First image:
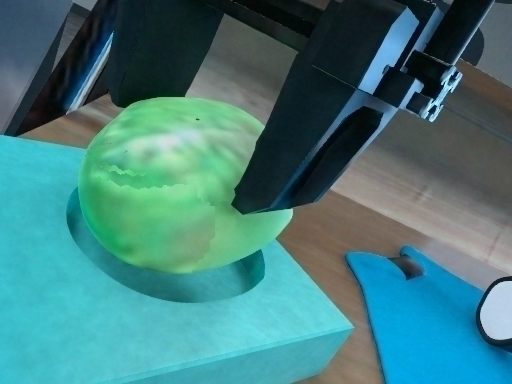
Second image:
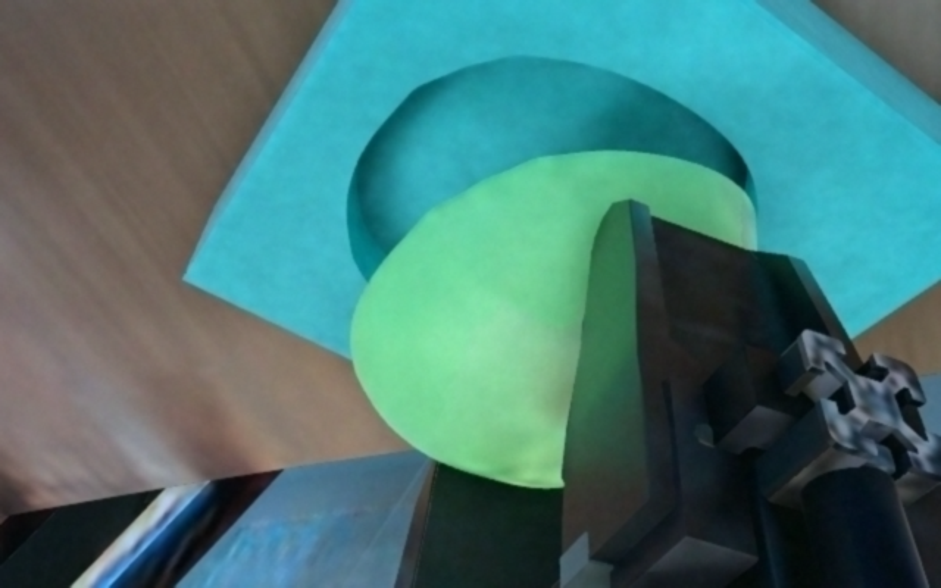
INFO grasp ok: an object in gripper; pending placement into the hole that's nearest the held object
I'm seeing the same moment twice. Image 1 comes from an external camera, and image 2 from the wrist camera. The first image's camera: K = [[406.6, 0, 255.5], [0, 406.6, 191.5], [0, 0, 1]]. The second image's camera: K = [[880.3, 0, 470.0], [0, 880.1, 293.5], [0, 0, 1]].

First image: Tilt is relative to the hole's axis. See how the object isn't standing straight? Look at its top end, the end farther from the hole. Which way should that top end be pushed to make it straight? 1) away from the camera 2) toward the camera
1
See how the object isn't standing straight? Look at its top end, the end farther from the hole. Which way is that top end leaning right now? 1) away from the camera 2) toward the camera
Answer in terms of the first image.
2
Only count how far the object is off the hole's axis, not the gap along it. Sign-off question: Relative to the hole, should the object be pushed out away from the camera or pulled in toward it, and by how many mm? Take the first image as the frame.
Out away from the camera, 1 mm
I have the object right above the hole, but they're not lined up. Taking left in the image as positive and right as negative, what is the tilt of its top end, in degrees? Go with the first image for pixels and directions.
15°
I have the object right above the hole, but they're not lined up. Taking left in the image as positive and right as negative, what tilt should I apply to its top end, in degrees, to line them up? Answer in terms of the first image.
-15°
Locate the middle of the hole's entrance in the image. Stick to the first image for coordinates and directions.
(172, 229)
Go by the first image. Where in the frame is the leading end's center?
(189, 194)
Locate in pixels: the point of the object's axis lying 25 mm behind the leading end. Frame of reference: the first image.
(196, 124)
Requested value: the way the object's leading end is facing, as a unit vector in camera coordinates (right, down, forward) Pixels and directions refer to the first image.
[-0.17, 0.76, 0.62]
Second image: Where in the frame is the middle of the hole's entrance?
(546, 234)
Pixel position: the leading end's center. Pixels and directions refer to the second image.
(552, 291)
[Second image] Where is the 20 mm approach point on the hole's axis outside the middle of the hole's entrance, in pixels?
(546, 318)
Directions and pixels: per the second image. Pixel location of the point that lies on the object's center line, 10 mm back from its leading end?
(575, 342)
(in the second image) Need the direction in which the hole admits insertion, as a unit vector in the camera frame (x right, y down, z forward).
[0.06, -0.69, 0.72]
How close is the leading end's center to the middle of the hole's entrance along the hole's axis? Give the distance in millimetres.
14 mm
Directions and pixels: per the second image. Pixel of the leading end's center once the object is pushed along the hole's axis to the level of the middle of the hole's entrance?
(552, 232)
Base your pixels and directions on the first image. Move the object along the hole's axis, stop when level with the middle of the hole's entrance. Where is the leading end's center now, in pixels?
(172, 231)
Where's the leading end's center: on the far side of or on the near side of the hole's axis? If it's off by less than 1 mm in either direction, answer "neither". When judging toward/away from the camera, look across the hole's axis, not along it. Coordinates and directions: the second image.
neither
